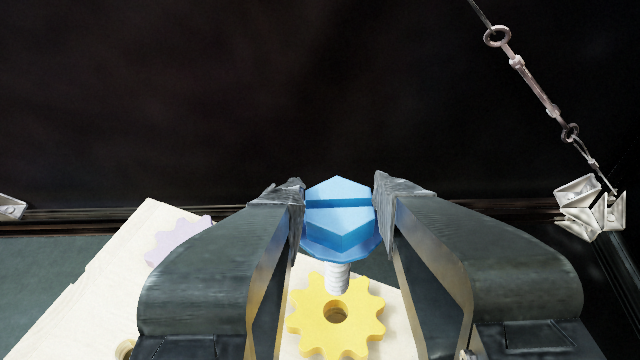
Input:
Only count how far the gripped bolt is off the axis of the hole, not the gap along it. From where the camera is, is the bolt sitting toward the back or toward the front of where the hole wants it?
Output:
front
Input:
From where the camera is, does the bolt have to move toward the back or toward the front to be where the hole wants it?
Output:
back
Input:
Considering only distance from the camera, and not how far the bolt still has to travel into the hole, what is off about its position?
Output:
It is too close to the camera
